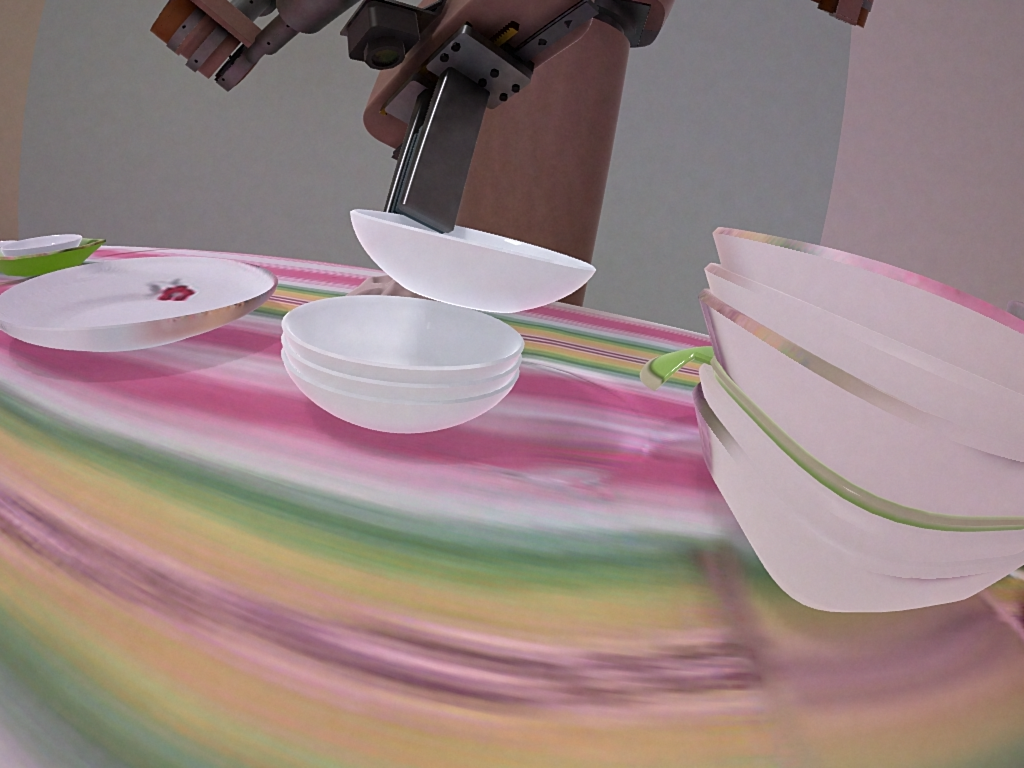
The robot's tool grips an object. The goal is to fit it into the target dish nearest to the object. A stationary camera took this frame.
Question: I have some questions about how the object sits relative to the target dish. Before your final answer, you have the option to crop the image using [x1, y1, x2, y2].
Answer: [200, 80, 800, 680]
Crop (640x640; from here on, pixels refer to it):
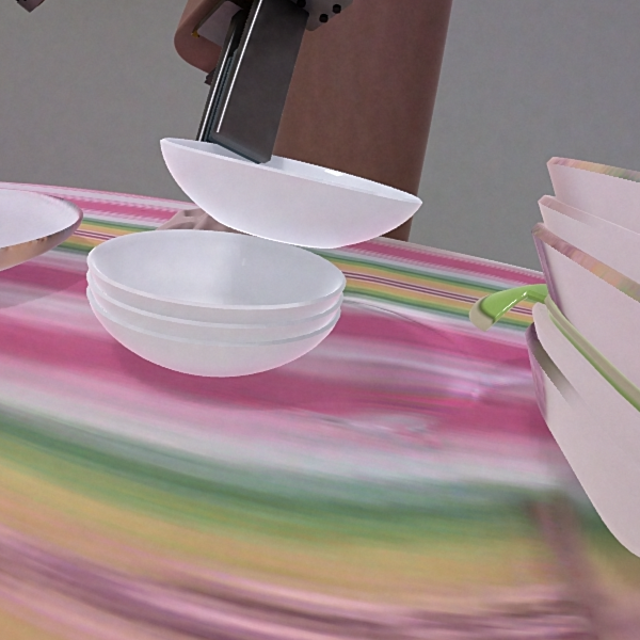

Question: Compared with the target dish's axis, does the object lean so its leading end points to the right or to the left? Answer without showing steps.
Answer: left

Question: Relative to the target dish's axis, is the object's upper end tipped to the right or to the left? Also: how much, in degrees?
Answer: 5° right

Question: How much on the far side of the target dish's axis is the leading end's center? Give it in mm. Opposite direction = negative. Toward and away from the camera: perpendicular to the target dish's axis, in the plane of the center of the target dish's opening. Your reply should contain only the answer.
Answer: 1.6

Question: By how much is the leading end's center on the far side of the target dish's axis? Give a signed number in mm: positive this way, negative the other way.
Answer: 1.6

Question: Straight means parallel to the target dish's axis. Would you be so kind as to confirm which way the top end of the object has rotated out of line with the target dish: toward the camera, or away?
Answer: Away

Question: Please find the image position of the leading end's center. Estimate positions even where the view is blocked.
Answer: [277, 228]

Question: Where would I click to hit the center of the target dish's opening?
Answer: [217, 260]

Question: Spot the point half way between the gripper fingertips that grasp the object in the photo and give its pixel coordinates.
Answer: [231, 154]

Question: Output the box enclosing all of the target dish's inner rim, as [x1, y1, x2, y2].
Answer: [93, 231, 339, 305]

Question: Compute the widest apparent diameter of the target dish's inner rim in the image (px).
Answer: 247

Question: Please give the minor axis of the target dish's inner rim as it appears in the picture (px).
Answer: 71

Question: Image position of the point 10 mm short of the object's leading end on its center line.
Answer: [285, 196]

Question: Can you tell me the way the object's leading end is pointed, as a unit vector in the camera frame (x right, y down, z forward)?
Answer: [-0.25, 0.91, 0.32]

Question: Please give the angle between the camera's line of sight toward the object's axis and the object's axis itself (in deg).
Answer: 80

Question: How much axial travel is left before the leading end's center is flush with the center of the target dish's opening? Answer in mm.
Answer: 11.6 mm

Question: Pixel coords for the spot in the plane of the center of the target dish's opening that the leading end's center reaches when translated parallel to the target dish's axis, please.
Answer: [272, 265]
